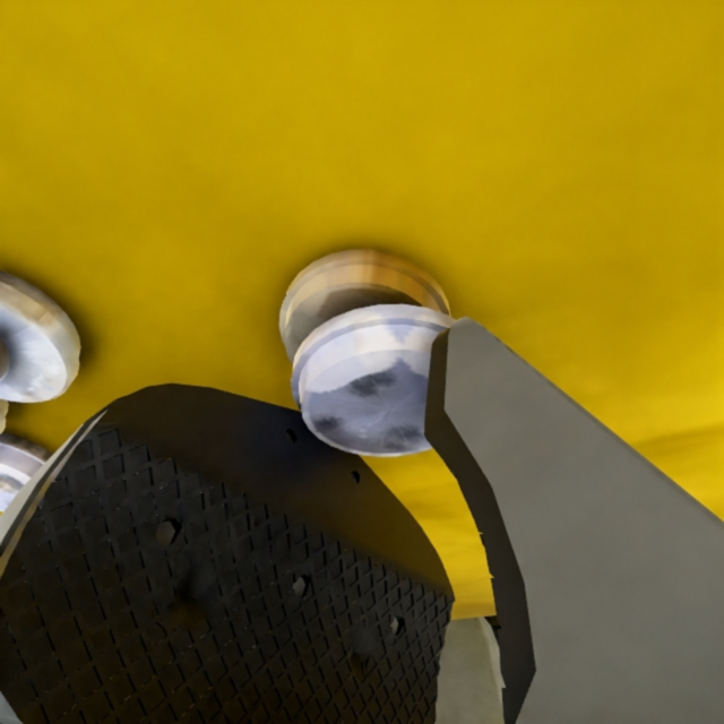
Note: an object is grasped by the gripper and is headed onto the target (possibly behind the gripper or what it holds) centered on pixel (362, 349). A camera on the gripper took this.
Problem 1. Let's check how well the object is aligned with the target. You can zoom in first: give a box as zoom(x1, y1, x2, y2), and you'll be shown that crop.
zoom(140, 180, 560, 600)
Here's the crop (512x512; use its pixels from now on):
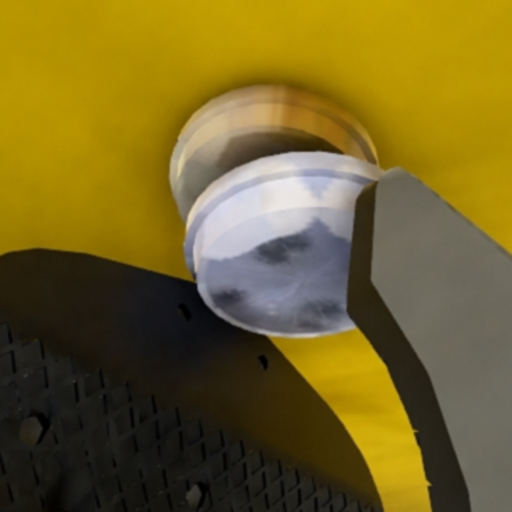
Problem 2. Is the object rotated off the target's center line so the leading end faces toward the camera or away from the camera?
Toward
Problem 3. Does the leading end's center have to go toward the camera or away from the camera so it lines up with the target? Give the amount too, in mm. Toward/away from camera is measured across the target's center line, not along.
Away, 0.5 mm
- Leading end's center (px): (301, 234)
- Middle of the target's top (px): (271, 207)
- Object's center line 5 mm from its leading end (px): (304, 269)
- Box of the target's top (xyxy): [175, 124, 370, 272]
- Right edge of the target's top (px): (369, 216)
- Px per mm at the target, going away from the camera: 6.3
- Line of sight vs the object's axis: 50°
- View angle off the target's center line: 42°
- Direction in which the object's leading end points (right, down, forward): [-0.02, -0.75, 0.67]
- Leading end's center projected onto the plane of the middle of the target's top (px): (303, 207)
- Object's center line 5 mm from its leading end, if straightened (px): (299, 266)
